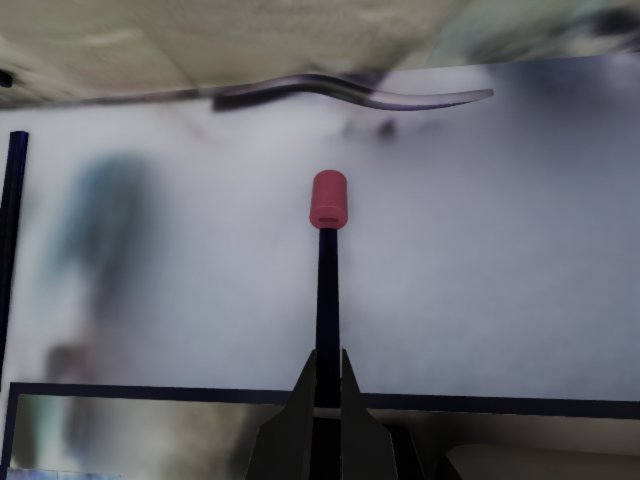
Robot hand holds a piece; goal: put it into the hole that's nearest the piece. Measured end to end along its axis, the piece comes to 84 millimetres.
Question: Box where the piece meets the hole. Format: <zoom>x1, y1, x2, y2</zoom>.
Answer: <zoom>290, 180, 390, 280</zoom>
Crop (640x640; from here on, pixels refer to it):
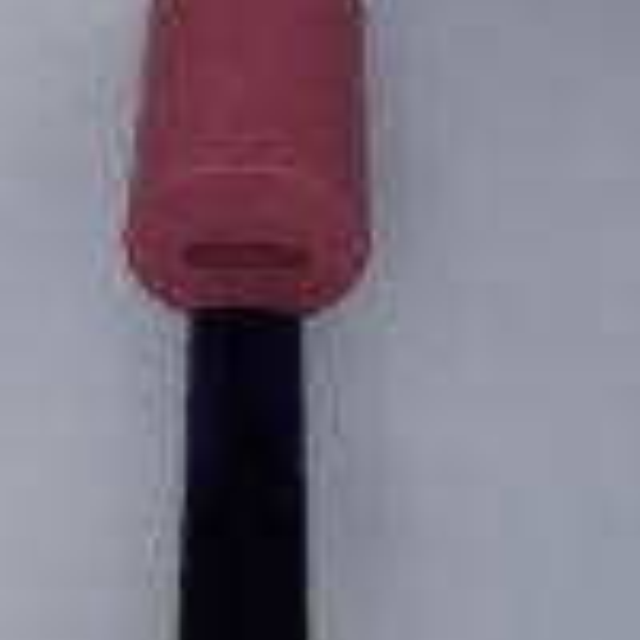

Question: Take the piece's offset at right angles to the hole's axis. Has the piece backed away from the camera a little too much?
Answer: Yes

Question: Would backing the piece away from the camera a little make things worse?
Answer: Yes
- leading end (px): (246, 313)
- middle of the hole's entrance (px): (246, 255)
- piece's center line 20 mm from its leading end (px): (246, 501)
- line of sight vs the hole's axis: 50 degrees
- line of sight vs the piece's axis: 52 degrees
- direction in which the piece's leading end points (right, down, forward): [0.02, -0.81, 0.58]
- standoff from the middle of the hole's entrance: 4.6 mm
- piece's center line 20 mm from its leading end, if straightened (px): (238, 502)
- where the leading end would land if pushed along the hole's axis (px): (247, 274)
